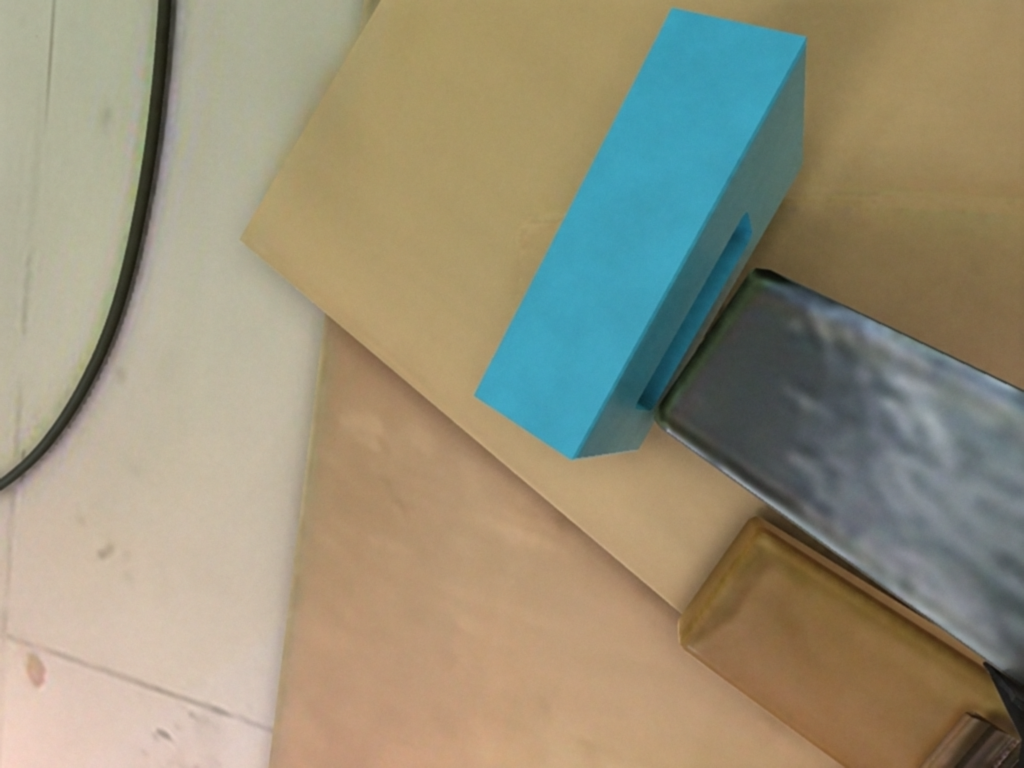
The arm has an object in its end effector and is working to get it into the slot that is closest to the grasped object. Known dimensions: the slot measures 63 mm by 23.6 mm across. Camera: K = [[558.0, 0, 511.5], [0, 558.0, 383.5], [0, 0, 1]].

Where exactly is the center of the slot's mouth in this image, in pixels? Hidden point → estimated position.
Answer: (695, 319)
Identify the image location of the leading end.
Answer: (705, 348)
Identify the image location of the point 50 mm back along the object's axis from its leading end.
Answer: (856, 437)
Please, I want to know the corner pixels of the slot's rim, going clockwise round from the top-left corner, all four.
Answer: (747, 208), (752, 235), (651, 411), (633, 408)
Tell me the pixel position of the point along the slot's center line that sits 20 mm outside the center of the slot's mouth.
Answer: (758, 349)
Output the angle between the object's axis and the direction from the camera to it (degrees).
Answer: 73°
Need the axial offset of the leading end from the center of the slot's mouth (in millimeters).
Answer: 3.8 mm
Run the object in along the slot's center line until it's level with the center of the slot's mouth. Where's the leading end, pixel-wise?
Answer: (695, 343)
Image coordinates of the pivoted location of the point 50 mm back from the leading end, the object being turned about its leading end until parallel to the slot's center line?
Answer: (863, 426)
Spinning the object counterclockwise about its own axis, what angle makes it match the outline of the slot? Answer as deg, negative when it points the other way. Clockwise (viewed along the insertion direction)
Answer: -1
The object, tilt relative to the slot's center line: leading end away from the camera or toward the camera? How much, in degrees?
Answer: away, 7°
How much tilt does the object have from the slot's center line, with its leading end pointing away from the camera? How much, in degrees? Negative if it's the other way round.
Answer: 7
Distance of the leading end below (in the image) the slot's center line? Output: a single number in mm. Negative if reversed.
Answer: 6.5
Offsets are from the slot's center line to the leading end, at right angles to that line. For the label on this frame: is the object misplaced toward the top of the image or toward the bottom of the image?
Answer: Bottom
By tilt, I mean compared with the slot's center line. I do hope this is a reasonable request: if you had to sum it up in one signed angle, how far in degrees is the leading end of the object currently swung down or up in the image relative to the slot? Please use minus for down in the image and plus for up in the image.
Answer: +4°
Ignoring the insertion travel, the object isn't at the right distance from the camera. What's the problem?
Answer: It's too far from the camera.
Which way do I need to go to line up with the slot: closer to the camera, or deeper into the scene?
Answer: Closer to the camera.
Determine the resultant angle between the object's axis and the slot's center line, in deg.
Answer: 8°
